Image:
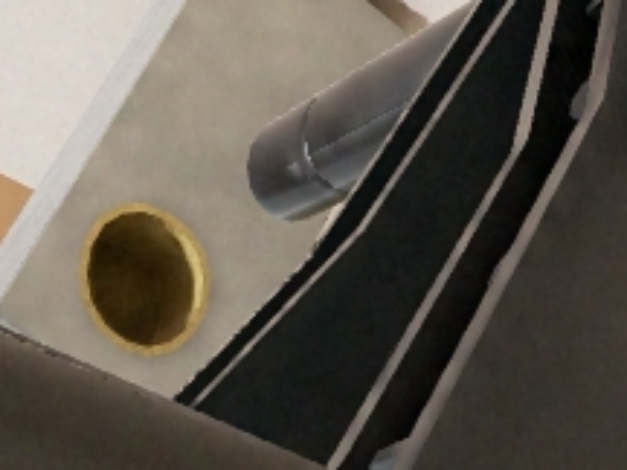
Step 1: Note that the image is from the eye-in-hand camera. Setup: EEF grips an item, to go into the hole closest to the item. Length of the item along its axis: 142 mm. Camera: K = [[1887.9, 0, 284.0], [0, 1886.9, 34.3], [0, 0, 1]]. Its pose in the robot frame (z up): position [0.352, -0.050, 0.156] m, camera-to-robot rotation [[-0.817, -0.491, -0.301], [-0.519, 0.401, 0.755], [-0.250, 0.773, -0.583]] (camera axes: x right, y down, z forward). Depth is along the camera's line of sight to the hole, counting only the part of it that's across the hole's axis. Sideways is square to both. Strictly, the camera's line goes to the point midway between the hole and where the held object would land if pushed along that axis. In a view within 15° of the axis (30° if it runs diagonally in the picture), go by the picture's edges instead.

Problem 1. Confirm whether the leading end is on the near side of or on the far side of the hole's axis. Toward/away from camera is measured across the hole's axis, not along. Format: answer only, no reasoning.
far side

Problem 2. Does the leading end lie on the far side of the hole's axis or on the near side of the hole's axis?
far side

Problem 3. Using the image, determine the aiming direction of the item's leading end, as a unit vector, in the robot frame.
[-0.04, 0.99, -0.15]

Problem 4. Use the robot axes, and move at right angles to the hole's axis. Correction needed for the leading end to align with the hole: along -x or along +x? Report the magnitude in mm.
+x, 0.5 mm

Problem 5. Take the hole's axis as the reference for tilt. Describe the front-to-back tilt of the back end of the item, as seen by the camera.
Leaning toward the camera

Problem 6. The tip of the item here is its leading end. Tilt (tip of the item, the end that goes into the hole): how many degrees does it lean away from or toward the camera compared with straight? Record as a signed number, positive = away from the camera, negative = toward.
8.7°

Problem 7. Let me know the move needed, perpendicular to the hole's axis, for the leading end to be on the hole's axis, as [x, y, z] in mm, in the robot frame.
[0.5, 0.0, 2.9]

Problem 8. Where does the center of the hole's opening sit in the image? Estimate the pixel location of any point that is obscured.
[145, 278]

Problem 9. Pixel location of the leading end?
[287, 171]

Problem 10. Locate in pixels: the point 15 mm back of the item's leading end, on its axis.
[355, 134]

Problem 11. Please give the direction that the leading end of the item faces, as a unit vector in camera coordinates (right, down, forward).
[-0.44, 0.30, 0.85]

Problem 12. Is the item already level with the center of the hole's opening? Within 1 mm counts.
no

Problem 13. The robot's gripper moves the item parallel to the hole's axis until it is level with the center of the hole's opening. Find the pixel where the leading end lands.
[156, 259]

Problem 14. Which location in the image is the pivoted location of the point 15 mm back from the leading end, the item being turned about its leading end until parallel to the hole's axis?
[367, 118]
